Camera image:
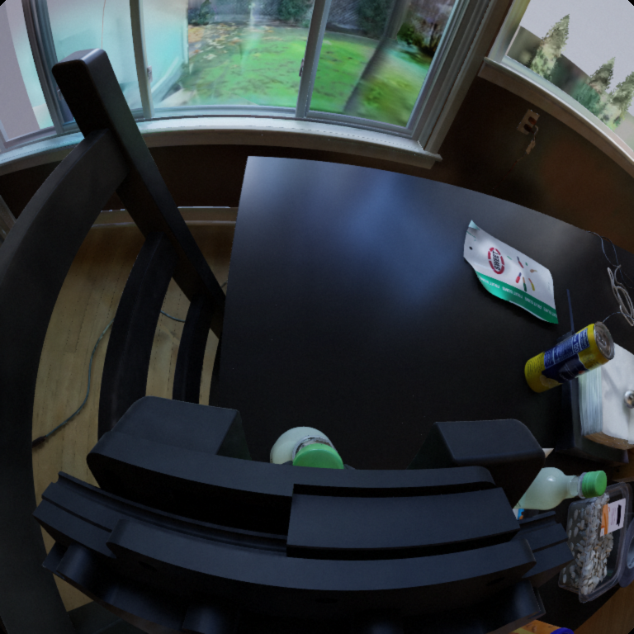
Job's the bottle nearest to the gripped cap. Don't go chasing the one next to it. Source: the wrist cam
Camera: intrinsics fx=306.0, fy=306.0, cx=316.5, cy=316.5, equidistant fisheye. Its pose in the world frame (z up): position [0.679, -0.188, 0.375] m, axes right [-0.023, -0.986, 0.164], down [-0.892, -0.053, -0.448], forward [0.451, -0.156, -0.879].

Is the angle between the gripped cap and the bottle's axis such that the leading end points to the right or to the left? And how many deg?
Can't tell exactly from this view: somewhere between 5° left and 25° right. I'd look again from closer, or from another side.

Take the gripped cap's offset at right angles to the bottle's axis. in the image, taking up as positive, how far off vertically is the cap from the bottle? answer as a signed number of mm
-6.4 mm

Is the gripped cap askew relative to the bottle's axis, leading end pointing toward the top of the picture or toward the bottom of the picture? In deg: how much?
Can't tell exactly from this view: somewhere between 32° up and 3° up. A closer look or another angle would help.

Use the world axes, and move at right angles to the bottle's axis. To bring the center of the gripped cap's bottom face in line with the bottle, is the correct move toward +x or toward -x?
+x

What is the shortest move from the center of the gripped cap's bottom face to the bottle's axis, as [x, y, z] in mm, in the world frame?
[6.3, -2.8, 0.0]
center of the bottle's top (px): (319, 455)

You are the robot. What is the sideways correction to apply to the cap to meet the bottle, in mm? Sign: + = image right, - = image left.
+2.6 mm

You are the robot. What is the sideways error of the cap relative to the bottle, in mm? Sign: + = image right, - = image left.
-2.6 mm
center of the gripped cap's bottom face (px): (317, 467)

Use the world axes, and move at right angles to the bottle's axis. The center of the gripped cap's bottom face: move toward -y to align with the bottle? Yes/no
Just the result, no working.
yes

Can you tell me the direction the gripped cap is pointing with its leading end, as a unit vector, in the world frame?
[0.18, -0.16, -0.97]
